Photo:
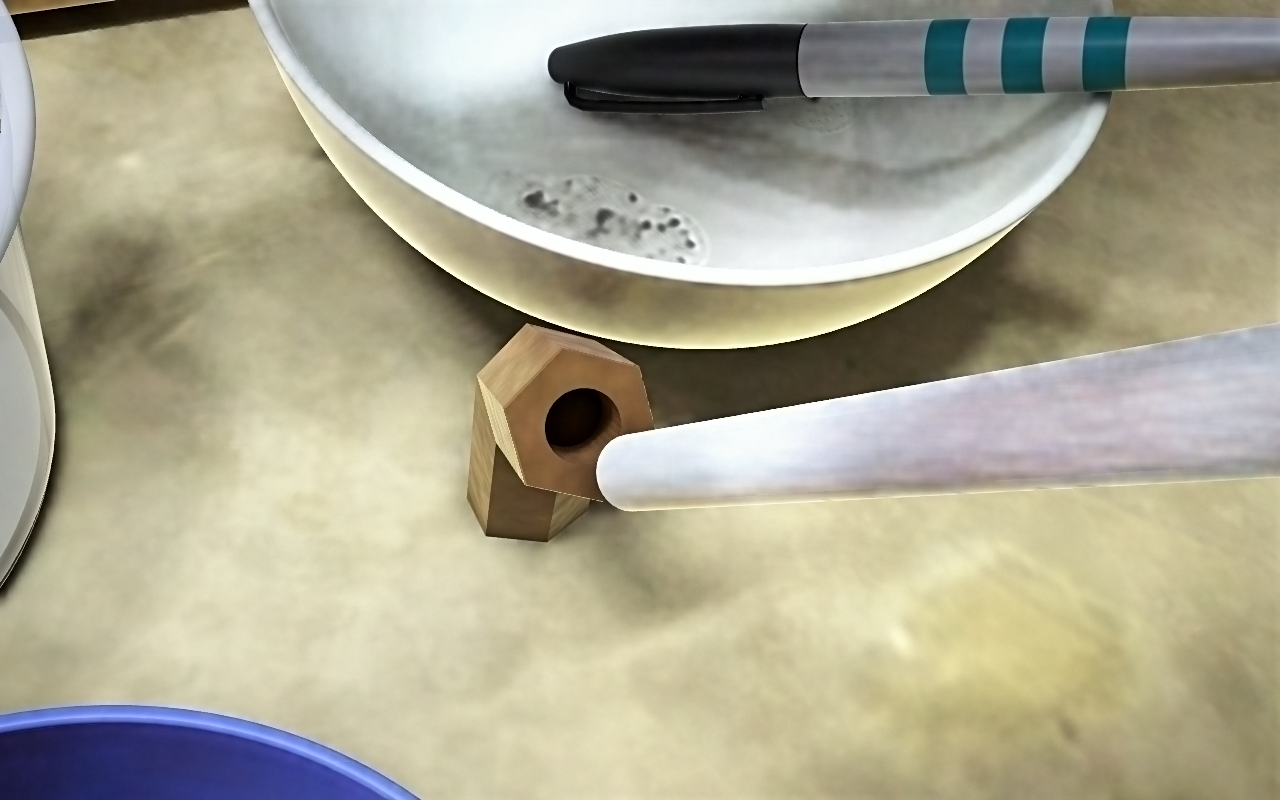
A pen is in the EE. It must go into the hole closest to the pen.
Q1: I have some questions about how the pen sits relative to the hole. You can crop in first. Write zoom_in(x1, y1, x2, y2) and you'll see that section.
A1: zoom_in(450, 340, 810, 700)
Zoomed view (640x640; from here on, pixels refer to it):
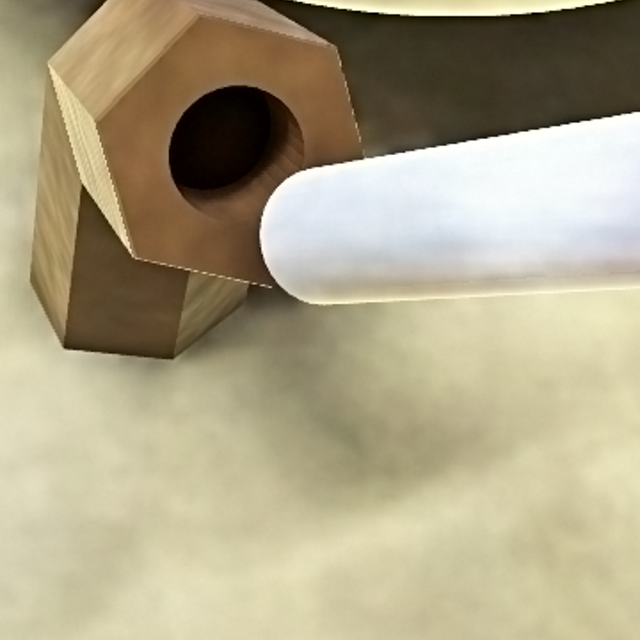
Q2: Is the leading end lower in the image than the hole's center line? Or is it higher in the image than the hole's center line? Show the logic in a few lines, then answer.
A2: Leading end at [318, 236], hole at [237, 153]
Gap along the axis ≈ 13.7 mm
Pushed straight in, it lands at [271, 192]
Its miss has a component of 39.9 px down in the image
Scale that way ≈ 14.6 px/mm
Offset = 39.9 / 14.6 = 2.7 mm
Final answer: lower
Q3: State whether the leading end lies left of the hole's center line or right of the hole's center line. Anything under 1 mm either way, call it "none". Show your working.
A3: Leading end at [318, 236], hole at [237, 153]
Gap along the axis ≈ 13.7 mm
Pushed straight in, it lands at [271, 192]
Its miss has a component of 34.2 px right
Scale that way ≈ 14.6 px/mm
Offset = 34.2 / 14.6 = 2.3 mm
Final answer: right
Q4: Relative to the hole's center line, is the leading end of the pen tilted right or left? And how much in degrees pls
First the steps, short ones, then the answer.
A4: Leading end at [318, 236]
30 mm back along its center line: [581, 206]
If it were straight, that would be at [459, 369]
The difference has a component of 131.5 px right
At about 19.2 px/mm, that's 131.5 / 19.2 = 6.8 mm
Its tail end leans asin(6.8 / 30) = 13° that way, so its leading end points left
Final answer: left, 13°
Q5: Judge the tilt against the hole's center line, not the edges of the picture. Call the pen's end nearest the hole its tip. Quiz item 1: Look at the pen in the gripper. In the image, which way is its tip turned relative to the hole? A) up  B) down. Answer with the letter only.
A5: B
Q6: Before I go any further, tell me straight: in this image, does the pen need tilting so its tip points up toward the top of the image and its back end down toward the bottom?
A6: Yes
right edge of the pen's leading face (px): [378, 233]
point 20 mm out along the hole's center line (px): [304, 216]
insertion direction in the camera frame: [-0.24, -0.16, 0.96]
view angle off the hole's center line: 16°
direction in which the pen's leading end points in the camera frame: [-0.45, 0.10, 0.89]
